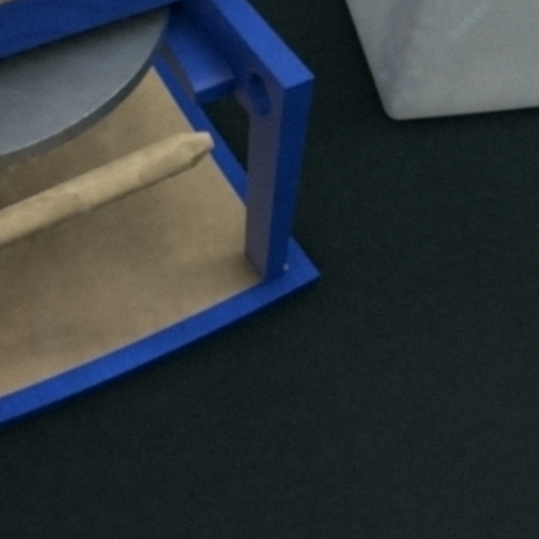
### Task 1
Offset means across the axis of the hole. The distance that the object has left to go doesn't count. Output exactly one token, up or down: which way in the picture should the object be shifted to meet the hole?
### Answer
up

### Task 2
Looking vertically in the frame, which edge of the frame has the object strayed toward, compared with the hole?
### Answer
The bottom edge

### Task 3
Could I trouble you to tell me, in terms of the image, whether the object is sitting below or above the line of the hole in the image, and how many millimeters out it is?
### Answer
Below, 5.8 mm

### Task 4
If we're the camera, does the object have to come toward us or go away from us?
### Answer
away from us

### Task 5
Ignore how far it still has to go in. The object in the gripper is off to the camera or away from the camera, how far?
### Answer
To the camera, 3.1 mm.

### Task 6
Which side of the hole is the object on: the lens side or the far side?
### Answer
the lens side

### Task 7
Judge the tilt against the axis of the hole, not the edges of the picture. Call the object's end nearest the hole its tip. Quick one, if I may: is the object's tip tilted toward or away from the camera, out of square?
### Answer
Toward

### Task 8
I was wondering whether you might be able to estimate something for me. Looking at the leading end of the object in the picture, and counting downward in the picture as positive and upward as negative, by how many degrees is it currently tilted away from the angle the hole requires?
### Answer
-2°

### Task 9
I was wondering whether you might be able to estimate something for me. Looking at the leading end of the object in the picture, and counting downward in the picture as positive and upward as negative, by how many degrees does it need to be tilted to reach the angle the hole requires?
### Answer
+2°

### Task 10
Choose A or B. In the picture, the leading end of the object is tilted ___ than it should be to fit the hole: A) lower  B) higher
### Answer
B
